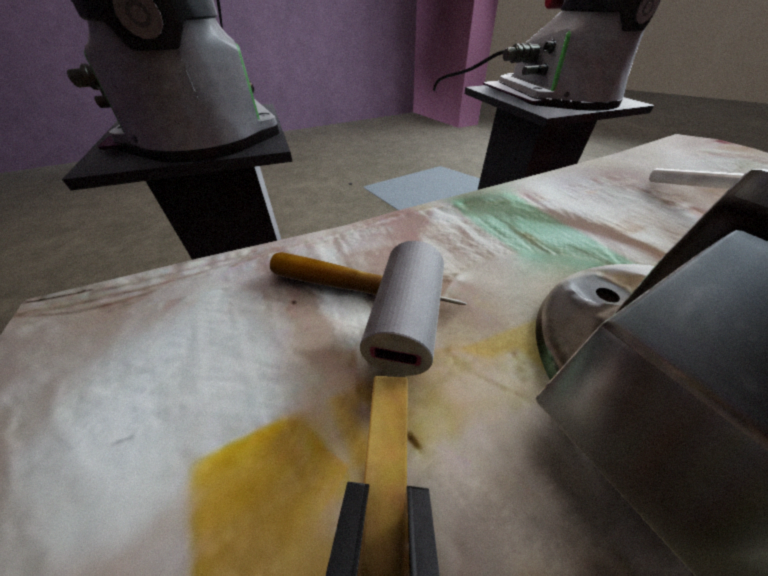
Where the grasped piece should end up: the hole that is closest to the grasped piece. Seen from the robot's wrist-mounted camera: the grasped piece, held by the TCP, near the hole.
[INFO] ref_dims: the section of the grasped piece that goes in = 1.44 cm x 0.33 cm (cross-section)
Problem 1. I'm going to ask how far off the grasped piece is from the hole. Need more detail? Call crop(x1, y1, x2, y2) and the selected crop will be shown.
crop(250, 290, 480, 520)
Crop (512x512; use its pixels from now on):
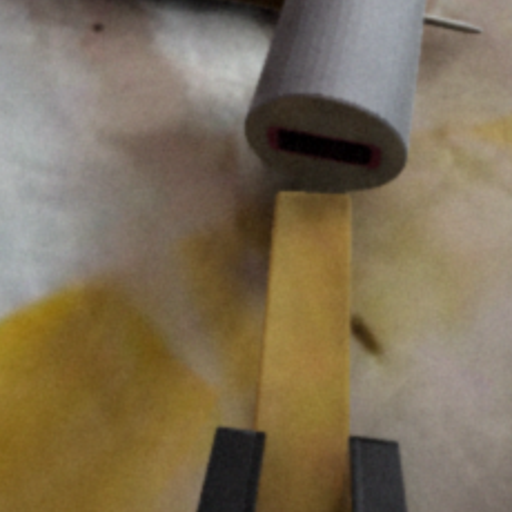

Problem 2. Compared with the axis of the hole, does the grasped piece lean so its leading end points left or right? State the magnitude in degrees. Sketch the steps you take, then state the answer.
Leading end at [313, 193]
30 mm back along its center line: [303, 386]
If it were straight, that would be at [272, 375]
The difference has a component of 32.7 px right
At about 6.69 px/mm, that's 32.7 / 6.69 = 4.9 mm
Its tail end leans asin(4.9 / 30) = 9° that way, so its leading end points left
Final answer: Left, 9 deg

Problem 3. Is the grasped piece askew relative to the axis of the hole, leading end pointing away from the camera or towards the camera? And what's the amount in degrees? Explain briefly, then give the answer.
If it were straight, the grasped piece would be seen about 62° from end-on
It's seen about 70° from end-on
Its tail end leans 70 - 62 = 8° away from the camera, so its leading end points towards the camera
Final answer: Towards, 8 deg

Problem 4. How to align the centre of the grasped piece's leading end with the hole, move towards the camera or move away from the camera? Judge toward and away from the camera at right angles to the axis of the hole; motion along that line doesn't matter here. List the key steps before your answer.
Leading end at [313, 193], hole at [323, 147]
Gap along the axis ≈ 8.6 mm
Pushed straight in, it lands at [322, 152]
Its miss has a component of 5.3 px away from the camera
Scale that way ≈ 2.83 px/mm
Offset = 5.3 / 2.83 = 1.9 mm
Final answer: Towards
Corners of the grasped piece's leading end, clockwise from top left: [276, 187], [351, 193], [349, 199], [276, 194]
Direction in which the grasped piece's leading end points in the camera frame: [0.07, -0.80, 0.59]
